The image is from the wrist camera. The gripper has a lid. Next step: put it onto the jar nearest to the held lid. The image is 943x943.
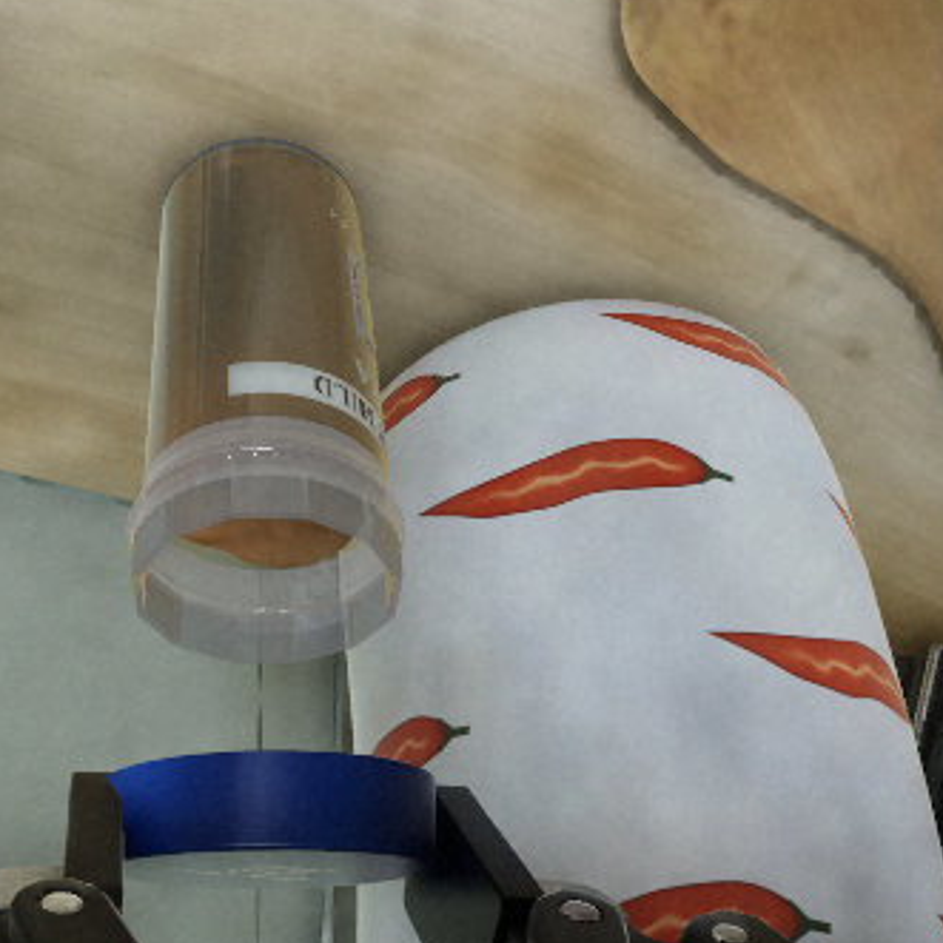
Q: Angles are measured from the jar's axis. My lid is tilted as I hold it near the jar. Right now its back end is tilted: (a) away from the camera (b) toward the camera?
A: a

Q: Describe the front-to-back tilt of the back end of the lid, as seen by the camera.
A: Leaning away from the camera

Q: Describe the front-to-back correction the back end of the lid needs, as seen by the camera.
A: Leaning toward the camera

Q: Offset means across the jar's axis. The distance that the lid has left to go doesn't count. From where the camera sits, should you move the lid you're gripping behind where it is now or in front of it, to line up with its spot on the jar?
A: In front

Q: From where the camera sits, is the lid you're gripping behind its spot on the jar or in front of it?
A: Behind

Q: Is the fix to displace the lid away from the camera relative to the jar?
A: No
